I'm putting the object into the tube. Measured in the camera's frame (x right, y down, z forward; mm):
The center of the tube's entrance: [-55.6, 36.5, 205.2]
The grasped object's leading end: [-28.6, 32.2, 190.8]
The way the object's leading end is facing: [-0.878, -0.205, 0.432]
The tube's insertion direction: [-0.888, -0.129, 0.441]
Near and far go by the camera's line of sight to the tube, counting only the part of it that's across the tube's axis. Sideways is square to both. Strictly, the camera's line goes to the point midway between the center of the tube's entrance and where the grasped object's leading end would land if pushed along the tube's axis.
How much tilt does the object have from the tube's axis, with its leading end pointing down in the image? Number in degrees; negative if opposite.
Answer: -4
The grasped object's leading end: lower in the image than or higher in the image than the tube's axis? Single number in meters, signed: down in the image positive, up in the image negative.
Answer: -0.0075
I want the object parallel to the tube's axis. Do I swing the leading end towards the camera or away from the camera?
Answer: Away
